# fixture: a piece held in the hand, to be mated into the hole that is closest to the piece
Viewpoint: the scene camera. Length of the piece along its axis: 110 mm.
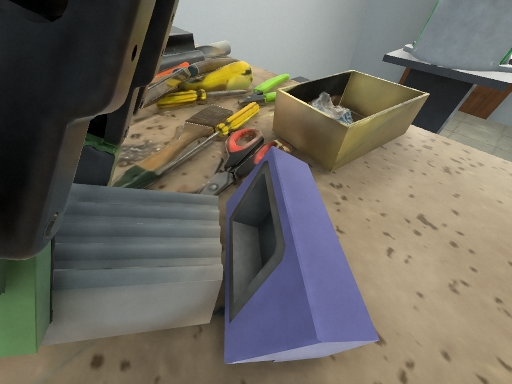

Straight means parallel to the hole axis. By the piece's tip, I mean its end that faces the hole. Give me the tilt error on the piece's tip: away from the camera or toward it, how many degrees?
Toward the camera, 10°

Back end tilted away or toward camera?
away

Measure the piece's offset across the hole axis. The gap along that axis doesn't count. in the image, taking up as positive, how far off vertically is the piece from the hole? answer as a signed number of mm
-11.5 mm

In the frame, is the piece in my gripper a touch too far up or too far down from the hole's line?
down

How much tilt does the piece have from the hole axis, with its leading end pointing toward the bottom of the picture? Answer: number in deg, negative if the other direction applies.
-12

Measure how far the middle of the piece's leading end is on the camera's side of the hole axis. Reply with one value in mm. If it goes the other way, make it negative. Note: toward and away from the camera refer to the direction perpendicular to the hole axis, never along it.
-11.1

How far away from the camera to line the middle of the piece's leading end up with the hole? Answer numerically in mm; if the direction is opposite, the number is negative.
-11.1

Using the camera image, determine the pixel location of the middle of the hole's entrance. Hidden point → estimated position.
(250, 232)

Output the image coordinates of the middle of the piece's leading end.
(214, 254)

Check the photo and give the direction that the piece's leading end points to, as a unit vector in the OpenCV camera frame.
[0.93, 0.09, 0.35]

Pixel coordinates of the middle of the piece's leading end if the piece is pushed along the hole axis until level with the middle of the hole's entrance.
(231, 258)

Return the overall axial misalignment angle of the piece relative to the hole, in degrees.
15
